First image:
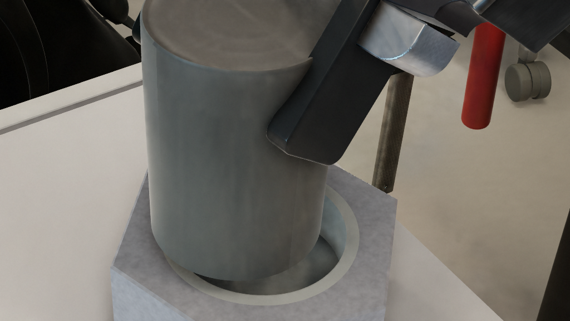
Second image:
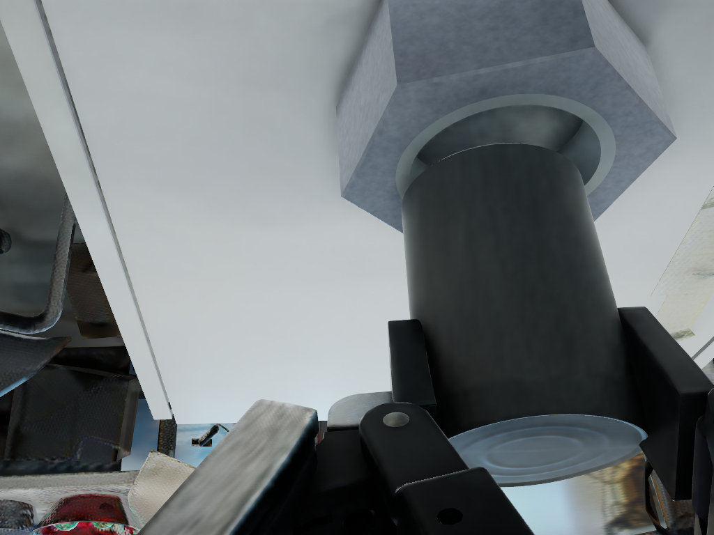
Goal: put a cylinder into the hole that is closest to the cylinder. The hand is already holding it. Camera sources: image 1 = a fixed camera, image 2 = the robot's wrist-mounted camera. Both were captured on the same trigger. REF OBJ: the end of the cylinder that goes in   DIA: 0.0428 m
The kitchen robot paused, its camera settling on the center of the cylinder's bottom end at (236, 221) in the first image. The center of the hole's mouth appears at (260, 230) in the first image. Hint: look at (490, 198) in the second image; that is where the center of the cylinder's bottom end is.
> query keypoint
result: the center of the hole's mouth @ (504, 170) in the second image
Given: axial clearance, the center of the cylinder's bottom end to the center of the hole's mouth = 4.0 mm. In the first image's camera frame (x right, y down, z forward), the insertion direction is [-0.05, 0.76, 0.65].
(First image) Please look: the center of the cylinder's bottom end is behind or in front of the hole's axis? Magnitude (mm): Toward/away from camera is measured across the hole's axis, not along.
1.2 mm in front

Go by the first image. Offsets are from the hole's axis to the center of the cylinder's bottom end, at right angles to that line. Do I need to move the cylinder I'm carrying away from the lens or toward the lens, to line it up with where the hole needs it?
I need to move it away from the lens.

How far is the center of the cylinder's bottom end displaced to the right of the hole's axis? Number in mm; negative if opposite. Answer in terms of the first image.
-6.1

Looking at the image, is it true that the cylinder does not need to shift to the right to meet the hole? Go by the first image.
No

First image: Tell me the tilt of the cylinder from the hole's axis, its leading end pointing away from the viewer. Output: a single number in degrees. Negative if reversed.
0

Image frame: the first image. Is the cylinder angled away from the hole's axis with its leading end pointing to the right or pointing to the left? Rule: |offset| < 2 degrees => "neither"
neither

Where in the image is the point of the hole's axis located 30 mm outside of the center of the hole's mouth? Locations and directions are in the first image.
(264, 139)

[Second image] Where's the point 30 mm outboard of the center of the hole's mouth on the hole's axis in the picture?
(525, 281)

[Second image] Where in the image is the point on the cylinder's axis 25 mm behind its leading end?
(506, 290)

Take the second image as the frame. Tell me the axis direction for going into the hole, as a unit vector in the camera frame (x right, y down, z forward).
[-0.06, -0.86, 0.51]

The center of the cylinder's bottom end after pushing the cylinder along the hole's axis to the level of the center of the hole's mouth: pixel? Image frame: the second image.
(488, 185)

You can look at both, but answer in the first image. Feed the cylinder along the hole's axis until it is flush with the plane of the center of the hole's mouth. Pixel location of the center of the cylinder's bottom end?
(235, 233)
